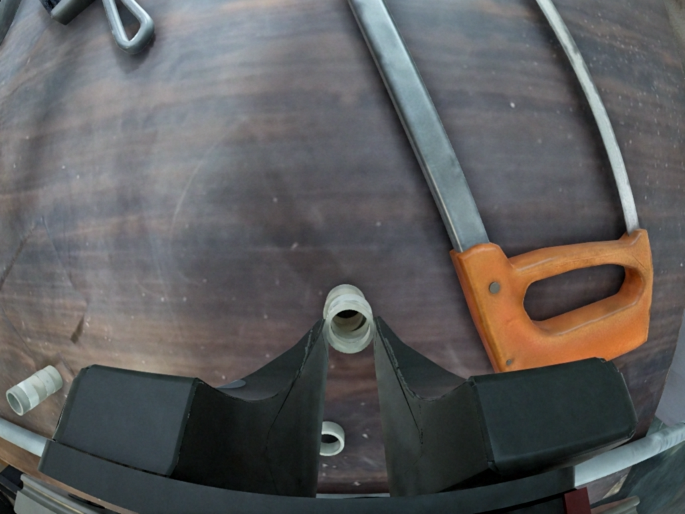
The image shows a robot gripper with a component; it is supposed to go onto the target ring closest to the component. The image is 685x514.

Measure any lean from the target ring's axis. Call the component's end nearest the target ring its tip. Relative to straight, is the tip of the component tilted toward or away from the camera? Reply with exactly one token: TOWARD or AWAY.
AWAY

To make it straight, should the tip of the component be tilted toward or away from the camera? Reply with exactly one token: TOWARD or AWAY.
TOWARD

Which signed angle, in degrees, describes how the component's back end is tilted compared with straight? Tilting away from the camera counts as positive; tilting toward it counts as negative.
-9°
